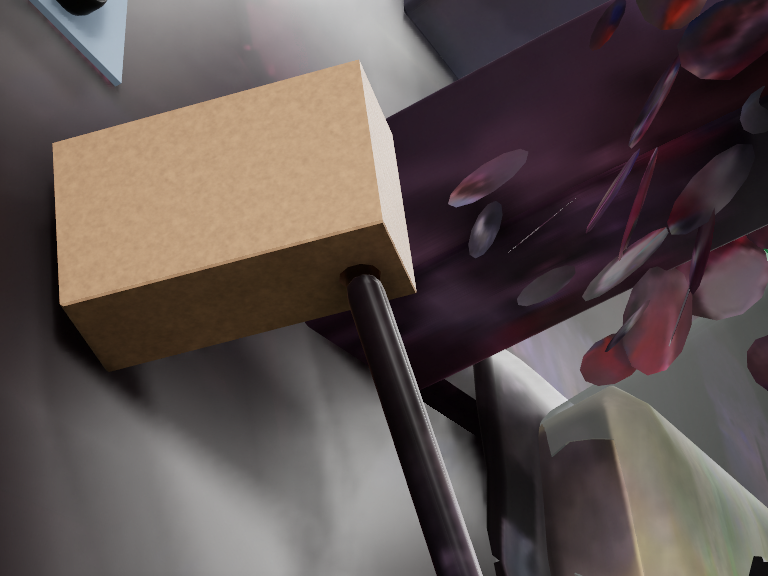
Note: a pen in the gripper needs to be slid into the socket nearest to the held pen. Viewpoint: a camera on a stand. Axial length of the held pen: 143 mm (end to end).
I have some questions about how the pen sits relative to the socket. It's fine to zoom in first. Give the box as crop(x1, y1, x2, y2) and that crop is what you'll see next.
crop(290, 200, 490, 400)
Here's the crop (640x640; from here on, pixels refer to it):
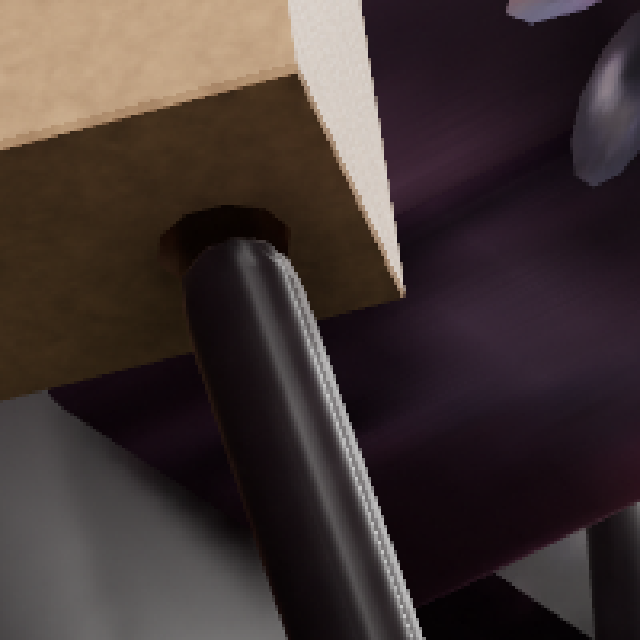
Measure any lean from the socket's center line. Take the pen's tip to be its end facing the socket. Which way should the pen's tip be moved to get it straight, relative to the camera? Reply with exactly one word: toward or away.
toward
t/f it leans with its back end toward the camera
true
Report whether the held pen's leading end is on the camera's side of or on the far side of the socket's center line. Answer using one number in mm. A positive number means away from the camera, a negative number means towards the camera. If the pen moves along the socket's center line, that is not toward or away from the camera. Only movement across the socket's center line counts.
0.5
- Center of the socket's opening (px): x=224, y=245
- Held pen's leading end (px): x=232, y=272
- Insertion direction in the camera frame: [-0.12, -0.81, 0.58]
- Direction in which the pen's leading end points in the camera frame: [-0.23, -0.67, 0.71]
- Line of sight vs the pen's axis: 45 degrees
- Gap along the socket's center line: 2.1 mm
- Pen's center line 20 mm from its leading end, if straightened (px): x=264, y=499
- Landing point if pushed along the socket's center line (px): x=229, y=249
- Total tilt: 12 degrees
